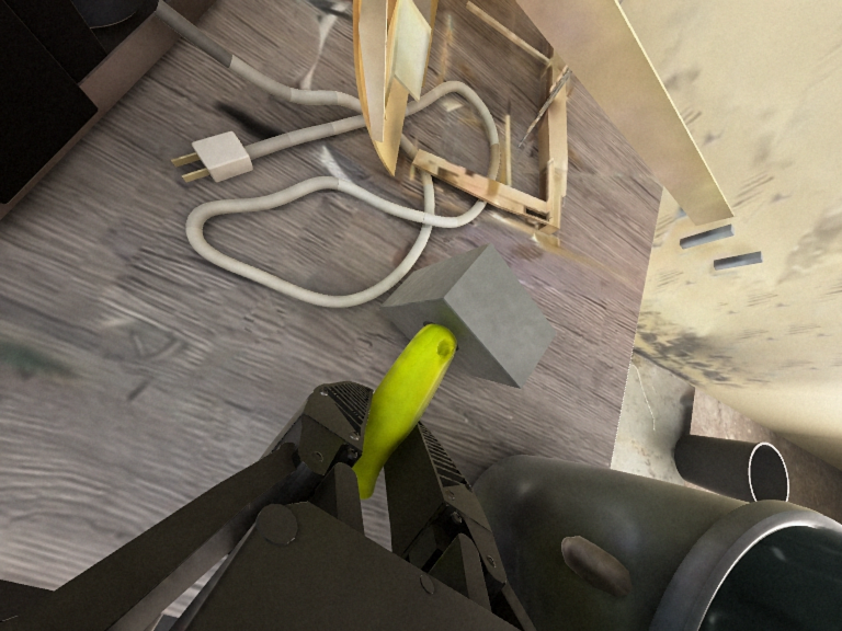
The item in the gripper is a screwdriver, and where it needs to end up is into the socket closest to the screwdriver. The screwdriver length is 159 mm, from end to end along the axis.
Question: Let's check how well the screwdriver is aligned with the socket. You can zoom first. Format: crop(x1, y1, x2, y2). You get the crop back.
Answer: crop(280, 260, 540, 520)
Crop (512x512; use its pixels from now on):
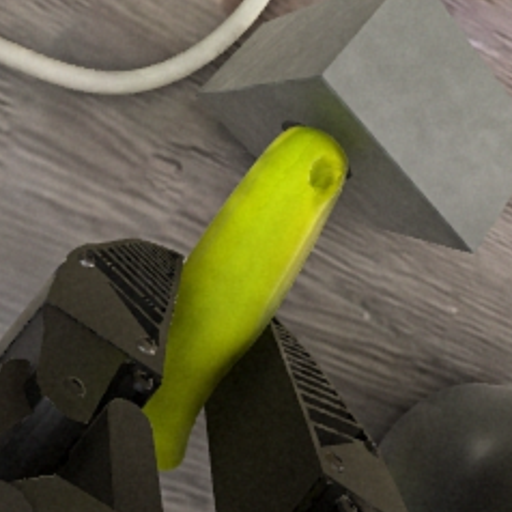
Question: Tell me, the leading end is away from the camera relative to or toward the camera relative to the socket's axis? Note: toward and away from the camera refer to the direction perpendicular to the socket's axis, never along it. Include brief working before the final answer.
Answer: Leading end at (324,137), socket at (316,150)
Gap along the axis ≈ 0.7 mm
Pushed straight in, it lands at (326,135)
Its miss has a component of 18.0 px toward the camera
Scale that way ≈ 1.13 px/mm
Offset = 18.0 / 1.13 = 15.9 mm
Final answer: toward
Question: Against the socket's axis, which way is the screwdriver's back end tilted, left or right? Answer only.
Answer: right
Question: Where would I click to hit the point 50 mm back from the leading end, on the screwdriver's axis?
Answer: (224,294)
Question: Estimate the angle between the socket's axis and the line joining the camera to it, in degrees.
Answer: 71 degrees
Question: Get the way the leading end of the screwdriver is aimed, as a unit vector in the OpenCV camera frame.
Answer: [0.54, -0.79, 0.31]
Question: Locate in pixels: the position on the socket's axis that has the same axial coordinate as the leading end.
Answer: (314,152)
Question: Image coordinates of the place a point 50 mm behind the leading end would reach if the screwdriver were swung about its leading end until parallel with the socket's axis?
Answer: (207,281)
